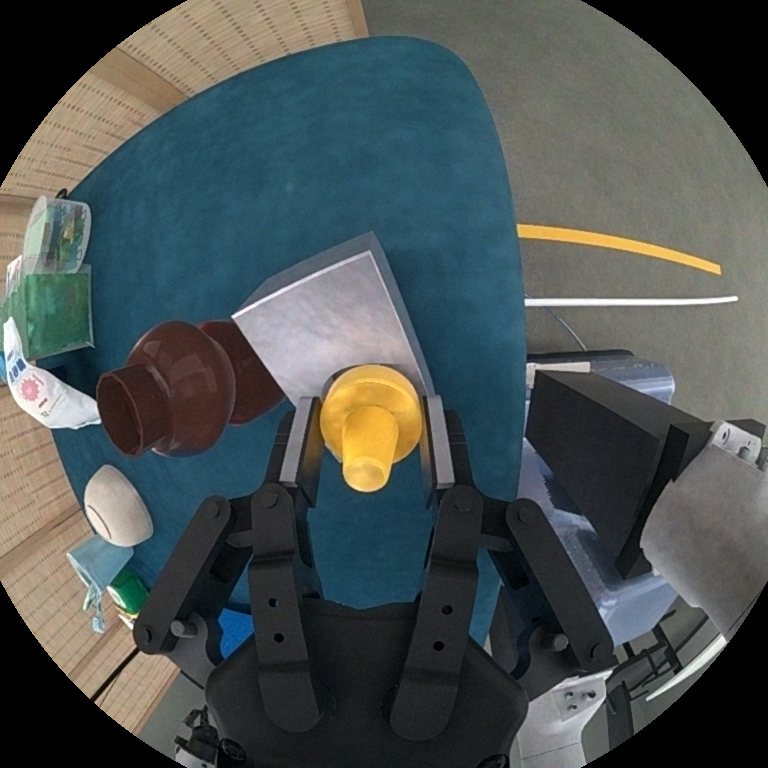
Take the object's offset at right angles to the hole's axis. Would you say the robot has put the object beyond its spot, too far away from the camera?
No
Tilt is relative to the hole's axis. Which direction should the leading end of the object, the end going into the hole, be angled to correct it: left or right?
left
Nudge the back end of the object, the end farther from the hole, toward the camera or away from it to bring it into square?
Away from it
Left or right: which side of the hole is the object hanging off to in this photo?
right
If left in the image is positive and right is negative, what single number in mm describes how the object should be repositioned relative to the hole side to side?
+3.7 mm
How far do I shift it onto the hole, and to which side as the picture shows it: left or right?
3.7 mm to the left
